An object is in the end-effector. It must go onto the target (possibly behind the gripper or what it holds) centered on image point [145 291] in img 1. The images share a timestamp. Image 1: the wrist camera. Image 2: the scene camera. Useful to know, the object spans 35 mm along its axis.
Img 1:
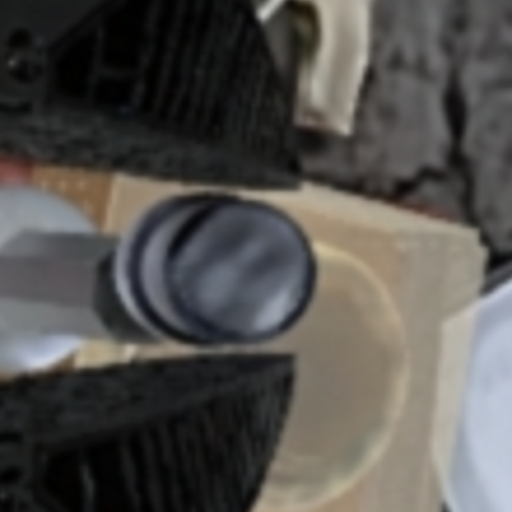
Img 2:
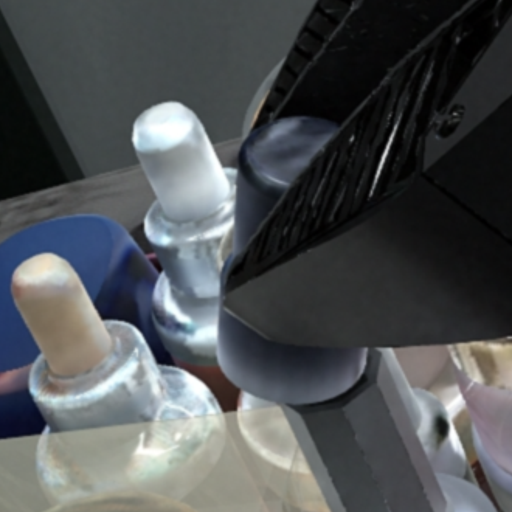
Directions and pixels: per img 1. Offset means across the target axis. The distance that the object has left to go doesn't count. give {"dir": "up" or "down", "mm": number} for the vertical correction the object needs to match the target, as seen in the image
{"dir": "down", "mm": 4}
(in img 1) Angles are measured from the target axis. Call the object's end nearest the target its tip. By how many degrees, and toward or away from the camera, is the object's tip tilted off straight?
23 degrees, away from the camera.
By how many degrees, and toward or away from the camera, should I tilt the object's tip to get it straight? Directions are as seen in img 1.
23 degrees, toward the camera.
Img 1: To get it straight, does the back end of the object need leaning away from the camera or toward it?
Away from the camera
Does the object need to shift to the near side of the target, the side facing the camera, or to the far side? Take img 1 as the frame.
near
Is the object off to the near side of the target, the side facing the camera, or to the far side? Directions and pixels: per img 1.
far
